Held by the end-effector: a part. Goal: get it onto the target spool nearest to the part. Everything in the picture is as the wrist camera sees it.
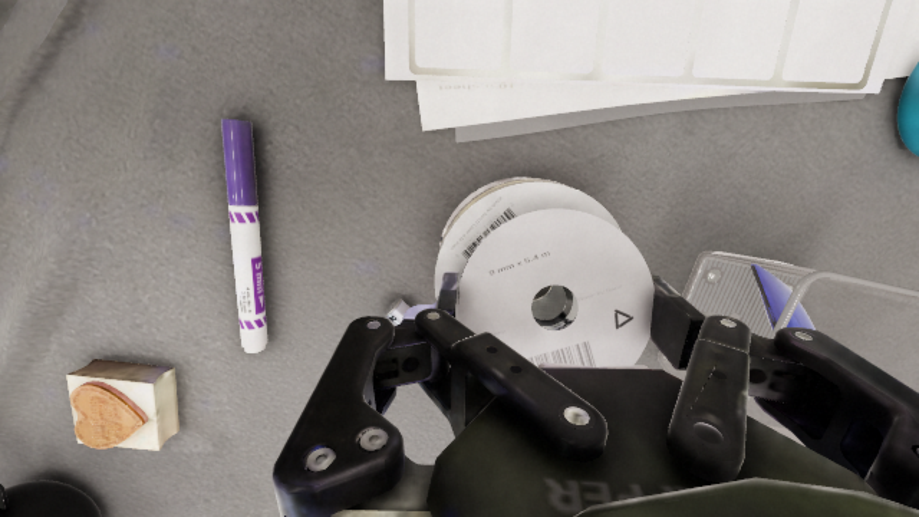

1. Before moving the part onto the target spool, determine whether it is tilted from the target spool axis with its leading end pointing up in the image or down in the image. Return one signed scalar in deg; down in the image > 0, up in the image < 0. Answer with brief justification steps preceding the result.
Leading end at (545, 299)
10 mm back along its center line: (549, 304)
If it were straight, that would be at (551, 308)
The difference has a component of 3.7 px up in the image
At about 2.08 px/mm, that's 3.7 / 2.08 = 1.8 mm
Its rear end leans asin(1.8 / 10) = 10° that way, so its leading end points down in the image
So: +10

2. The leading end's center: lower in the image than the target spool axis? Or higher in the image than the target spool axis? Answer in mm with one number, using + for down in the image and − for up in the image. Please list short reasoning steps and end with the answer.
Leading end at (545, 299), target spool at (533, 282)
Gap along the axis ≈ 12.5 mm
Pushed straight on, it lands at (538, 290)
Its miss has a component of 7.4 px down in the image
Scale that way ≈ 1.86 px/mm
Offset = 7.4 / 1.86 = 4.0 mm
So: +4.0

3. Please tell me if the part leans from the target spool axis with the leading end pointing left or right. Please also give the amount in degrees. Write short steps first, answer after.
Leading end at (545, 299)
10 mm back along its center line: (549, 304)
If it were straight, that would be at (551, 308)
The difference has a component of 1.6 px left
At about 2.22 px/mm, that's 1.6 / 2.22 = 0.7 mm
Its rear end leans asin(0.7 / 10) = 4° that way, so its leading end points right
So: right, 4 degrees
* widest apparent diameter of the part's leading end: 176 px
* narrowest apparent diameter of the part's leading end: 170 px
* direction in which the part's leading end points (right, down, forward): [0.04, -0.10, 0.99]
